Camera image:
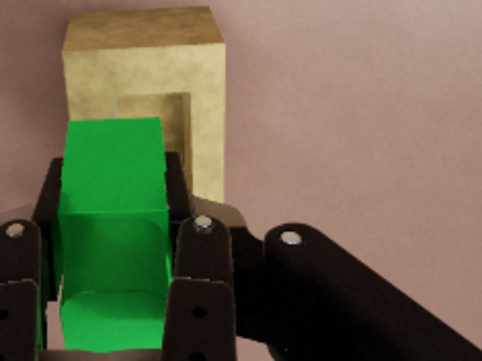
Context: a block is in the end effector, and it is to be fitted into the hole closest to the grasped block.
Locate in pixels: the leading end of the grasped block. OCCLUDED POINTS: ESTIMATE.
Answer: [119, 185]

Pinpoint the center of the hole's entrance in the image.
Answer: [154, 158]

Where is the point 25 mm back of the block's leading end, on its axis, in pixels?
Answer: [119, 250]

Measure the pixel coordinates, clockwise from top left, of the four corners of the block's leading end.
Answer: [68, 119], [160, 116], [163, 243], [84, 245]

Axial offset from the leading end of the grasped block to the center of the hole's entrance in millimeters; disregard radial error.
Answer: 29 mm

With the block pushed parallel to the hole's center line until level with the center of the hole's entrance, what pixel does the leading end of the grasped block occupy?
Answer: [119, 134]

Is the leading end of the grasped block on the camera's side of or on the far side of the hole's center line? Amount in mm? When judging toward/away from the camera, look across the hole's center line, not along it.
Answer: 12 mm to the camera's side

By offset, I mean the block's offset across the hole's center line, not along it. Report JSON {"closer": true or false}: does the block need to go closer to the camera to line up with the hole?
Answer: {"closer": false}

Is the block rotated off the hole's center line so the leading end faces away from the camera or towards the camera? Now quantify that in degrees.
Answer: 5° towards

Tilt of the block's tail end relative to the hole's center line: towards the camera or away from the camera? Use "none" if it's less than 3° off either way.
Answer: Away

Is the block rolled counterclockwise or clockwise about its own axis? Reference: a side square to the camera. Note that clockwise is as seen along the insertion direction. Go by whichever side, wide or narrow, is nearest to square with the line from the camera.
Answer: Counterclockwise

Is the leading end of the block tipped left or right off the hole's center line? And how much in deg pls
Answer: 0°

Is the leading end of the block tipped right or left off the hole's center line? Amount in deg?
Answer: 0°
